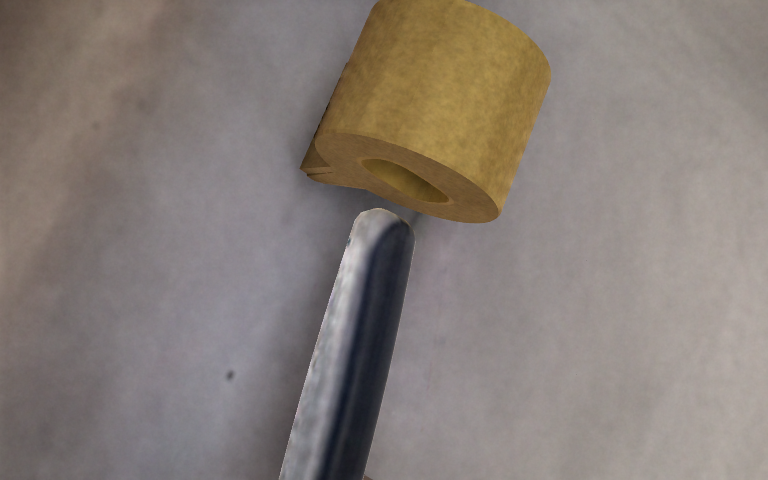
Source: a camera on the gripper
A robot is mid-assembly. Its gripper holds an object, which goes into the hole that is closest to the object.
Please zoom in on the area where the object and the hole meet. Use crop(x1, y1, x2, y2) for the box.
crop(160, 60, 580, 480)
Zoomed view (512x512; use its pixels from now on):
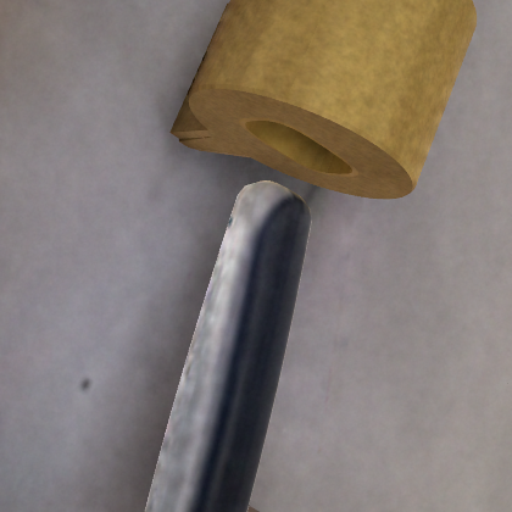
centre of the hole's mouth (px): (299,148)
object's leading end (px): (280,188)
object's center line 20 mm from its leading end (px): (247,310)
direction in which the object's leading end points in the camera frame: [0.24, -0.91, 0.33]
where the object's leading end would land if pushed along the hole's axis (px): (295,152)
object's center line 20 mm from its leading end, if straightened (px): (231,308)
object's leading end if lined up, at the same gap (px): (283,185)
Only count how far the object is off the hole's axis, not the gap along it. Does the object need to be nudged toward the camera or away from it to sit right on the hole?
Toward it
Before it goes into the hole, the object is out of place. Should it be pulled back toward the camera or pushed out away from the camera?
Pulled back
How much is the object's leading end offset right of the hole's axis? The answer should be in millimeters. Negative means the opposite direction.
0
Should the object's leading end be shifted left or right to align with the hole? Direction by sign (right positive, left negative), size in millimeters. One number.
0
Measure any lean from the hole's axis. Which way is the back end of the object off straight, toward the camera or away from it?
Toward the camera, by 9°.
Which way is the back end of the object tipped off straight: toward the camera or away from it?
The back end is tipped toward the camera.
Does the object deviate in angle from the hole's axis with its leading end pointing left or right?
left
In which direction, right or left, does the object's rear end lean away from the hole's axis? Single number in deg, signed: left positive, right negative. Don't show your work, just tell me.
-7
